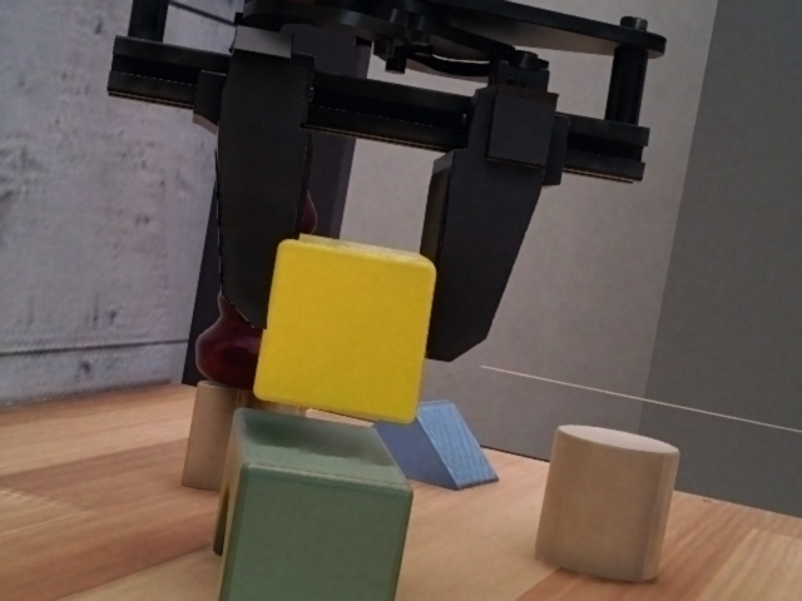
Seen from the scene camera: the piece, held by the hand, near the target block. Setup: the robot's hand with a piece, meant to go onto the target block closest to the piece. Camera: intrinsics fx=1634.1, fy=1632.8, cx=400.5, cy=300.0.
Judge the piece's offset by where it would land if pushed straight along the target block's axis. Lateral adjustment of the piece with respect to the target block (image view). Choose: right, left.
Left
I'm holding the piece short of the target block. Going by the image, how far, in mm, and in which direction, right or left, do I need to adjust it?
2 mm, left
